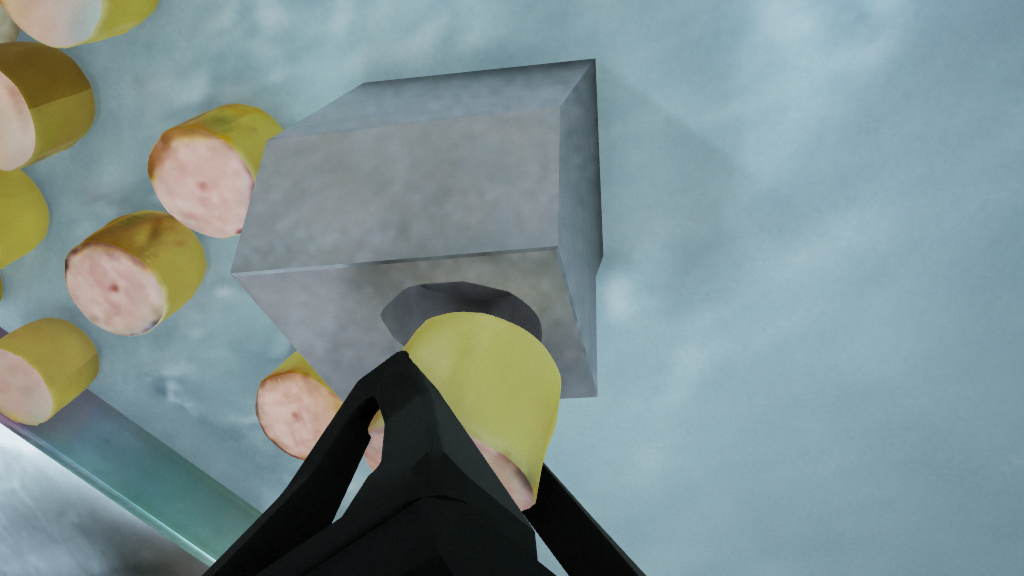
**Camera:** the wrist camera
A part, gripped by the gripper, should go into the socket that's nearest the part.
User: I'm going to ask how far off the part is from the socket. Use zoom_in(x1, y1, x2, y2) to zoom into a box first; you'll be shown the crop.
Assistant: zoom_in(330, 160, 700, 530)
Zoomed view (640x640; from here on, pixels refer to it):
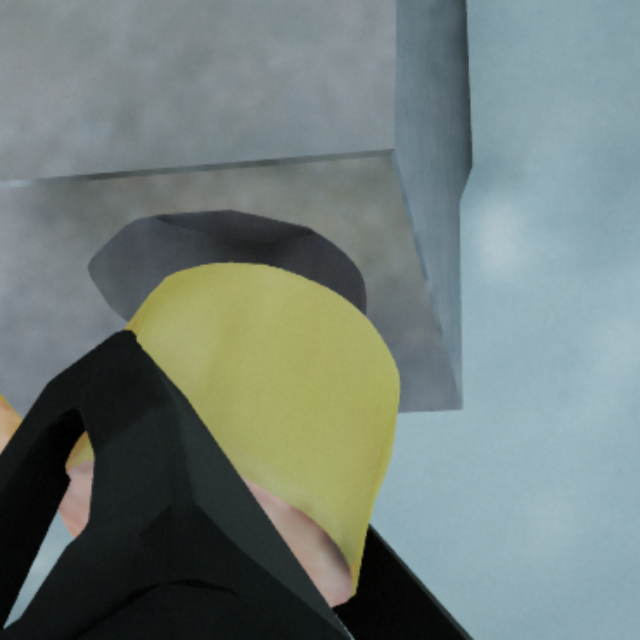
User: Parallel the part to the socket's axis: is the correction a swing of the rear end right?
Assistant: yes
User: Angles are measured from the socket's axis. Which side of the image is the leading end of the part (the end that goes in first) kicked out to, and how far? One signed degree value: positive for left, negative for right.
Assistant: -13°
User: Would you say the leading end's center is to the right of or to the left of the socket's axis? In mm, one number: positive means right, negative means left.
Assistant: 6.4
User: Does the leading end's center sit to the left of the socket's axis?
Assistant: no
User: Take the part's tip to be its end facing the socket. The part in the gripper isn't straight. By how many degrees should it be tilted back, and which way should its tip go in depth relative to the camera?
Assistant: 8°, tip toward the camera
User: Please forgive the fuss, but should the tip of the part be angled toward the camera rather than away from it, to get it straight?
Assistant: Yes
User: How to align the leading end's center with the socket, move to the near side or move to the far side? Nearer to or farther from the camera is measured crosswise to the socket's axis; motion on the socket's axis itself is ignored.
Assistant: far side
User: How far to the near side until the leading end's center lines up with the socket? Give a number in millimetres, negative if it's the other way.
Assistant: -4.9
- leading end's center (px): (275, 338)
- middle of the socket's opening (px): (232, 286)
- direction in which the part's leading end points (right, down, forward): [0.26, -0.72, 0.65]
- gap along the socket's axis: 10.4 mm
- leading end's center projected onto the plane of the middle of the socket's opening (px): (279, 272)
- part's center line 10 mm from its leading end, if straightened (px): (270, 406)
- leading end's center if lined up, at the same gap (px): (226, 352)
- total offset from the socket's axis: 8.1 mm
